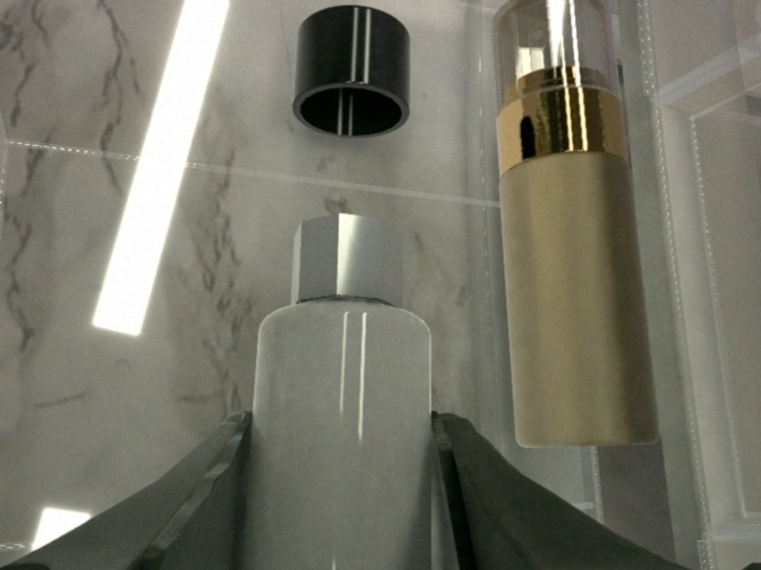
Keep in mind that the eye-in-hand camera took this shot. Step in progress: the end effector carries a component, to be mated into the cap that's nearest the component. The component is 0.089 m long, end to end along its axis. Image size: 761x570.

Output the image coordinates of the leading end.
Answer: x=348, y=234
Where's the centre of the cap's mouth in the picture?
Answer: x=351, y=113
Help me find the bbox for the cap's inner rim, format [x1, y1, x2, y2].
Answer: [299, 87, 402, 135]
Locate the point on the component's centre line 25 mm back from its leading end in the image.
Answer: x=344, y=351
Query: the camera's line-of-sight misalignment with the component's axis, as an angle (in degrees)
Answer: 68
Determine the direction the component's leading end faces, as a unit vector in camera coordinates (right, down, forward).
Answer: [0.02, -0.95, 0.31]
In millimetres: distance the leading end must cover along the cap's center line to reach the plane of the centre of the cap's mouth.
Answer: 34.3 mm
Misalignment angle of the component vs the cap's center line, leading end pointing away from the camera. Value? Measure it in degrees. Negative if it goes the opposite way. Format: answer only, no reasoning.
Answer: +4
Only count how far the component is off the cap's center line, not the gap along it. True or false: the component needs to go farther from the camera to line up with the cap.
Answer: True
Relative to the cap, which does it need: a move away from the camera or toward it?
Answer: away
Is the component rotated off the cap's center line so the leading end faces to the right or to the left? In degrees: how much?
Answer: 0°
